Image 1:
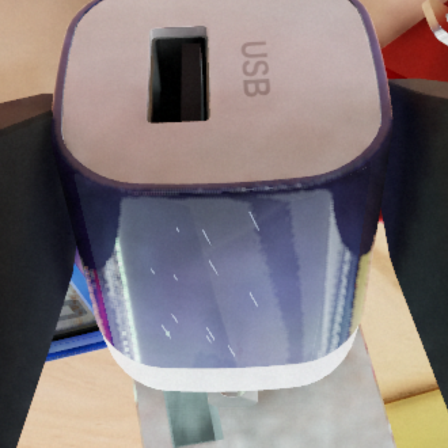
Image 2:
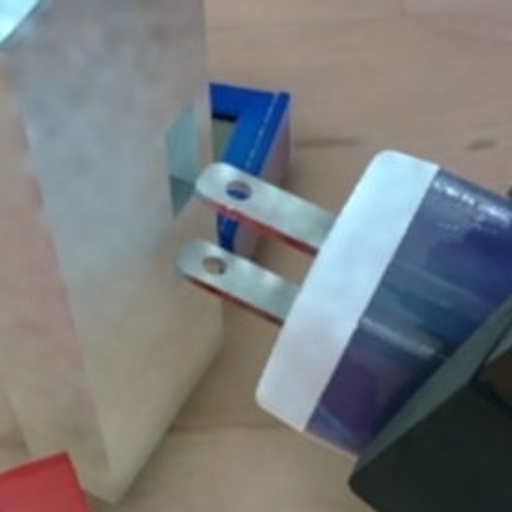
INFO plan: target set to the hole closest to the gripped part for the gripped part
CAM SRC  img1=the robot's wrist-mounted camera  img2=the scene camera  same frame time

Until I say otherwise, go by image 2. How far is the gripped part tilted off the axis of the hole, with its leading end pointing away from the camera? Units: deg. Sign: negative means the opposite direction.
-11

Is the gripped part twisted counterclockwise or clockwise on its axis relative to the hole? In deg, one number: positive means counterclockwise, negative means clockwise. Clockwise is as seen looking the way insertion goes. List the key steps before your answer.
Across its leading end, its midline runs from (178, 257) to (202, 173)
Matched to the hole, that would run from (182, 250) to (197, 179)
So it's rolled about 10° clockwise
=> -10

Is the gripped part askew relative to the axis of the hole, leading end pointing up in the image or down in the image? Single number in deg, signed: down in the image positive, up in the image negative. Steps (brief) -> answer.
Leading end at (189, 216)
30 mm back along its center line: (420, 327)
If it were straight, that would be at (428, 305)
The difference has a component of 24.7 px down in the image
At about 9.0 px/mm, that's 24.7 / 9.0 = 2.7 mm
Its rear end leans asin(2.7 / 30) = 5° that way, so its leading end points up in the image
=> -5

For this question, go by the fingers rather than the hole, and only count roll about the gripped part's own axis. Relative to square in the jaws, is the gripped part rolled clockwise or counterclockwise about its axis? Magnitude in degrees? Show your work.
Across its leading end, its midline runs from (178, 257) to (202, 173)
Square in the fingers, that would run from (178, 257) to (202, 173)
So it's rolled about 0°
=> 0°

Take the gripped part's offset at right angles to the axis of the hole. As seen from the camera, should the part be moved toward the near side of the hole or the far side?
far

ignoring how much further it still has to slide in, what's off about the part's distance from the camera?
it's too close

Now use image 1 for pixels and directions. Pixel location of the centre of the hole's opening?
(188, 390)

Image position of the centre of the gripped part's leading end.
(231, 360)

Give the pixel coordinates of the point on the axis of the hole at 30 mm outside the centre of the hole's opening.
(194, 303)

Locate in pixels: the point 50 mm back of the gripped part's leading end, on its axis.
(218, 77)

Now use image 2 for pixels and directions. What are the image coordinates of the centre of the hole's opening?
(183, 162)

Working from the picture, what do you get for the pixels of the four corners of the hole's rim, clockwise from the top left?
(193, 97), (200, 185), (173, 221), (164, 135)

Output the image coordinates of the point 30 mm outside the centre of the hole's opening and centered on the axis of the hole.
(416, 243)

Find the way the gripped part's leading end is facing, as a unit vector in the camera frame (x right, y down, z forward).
[-0.88, -0.45, 0.16]

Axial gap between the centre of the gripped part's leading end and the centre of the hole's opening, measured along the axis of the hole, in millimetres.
4.2 mm

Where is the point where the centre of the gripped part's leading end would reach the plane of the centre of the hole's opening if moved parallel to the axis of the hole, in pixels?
(159, 205)

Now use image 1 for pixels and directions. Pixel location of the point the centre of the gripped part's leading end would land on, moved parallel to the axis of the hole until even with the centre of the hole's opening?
(229, 370)

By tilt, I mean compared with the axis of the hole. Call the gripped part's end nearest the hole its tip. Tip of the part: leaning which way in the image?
Right

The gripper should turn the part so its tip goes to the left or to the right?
So the tip goes to the left.
